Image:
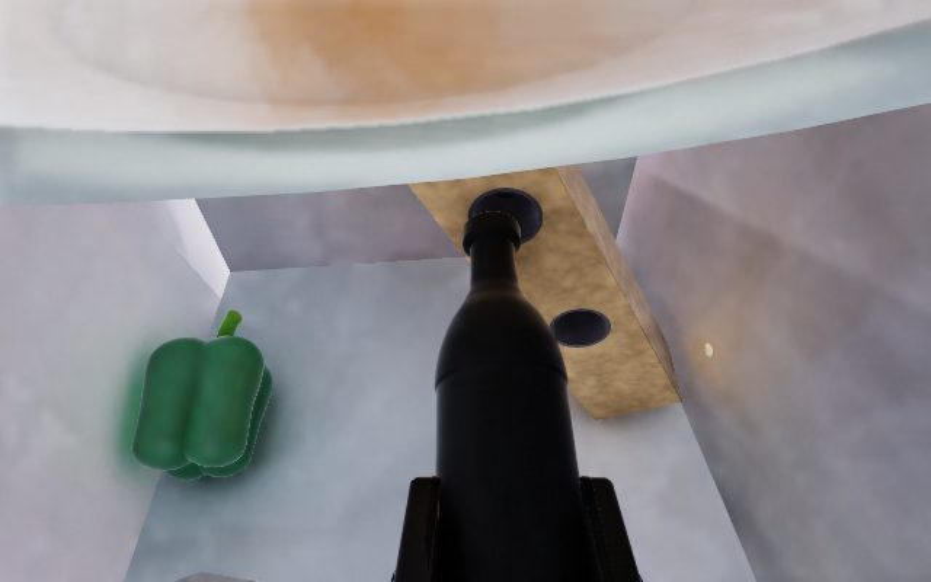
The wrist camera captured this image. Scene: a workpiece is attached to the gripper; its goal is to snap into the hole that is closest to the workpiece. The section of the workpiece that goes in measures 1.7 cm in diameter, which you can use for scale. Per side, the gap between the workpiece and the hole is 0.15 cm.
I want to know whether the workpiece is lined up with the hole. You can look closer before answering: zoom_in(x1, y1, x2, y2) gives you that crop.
zoom_in(350, 110, 640, 400)
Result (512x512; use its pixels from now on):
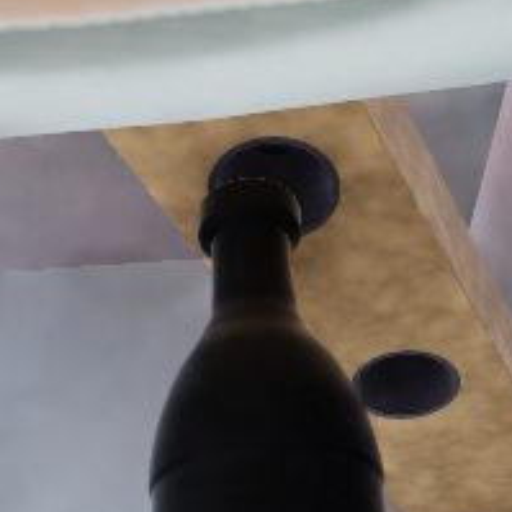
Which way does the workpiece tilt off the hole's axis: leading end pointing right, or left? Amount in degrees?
5.0 degrees left
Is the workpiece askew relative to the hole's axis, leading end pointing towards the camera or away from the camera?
towards
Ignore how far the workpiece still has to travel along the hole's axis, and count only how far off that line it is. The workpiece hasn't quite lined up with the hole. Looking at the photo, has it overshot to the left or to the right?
It has overshot to the left.
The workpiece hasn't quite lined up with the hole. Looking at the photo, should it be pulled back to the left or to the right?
It should be pulled back to the right.
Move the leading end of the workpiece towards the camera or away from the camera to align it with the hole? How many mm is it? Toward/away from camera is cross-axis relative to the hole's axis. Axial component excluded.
0 mm
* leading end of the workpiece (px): [248, 209]
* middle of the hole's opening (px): [273, 191]
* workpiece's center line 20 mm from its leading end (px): [254, 308]
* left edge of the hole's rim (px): [214, 189]
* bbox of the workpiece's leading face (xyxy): [197, 173, 298, 241]
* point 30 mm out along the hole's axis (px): [269, 319]
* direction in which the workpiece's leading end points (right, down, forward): [-0.02, -0.83, 0.56]
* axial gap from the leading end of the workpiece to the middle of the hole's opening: 5 mm
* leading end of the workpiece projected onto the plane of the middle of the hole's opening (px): [249, 189]
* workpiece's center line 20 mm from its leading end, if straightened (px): [243, 294]
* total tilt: 10.6 degrees
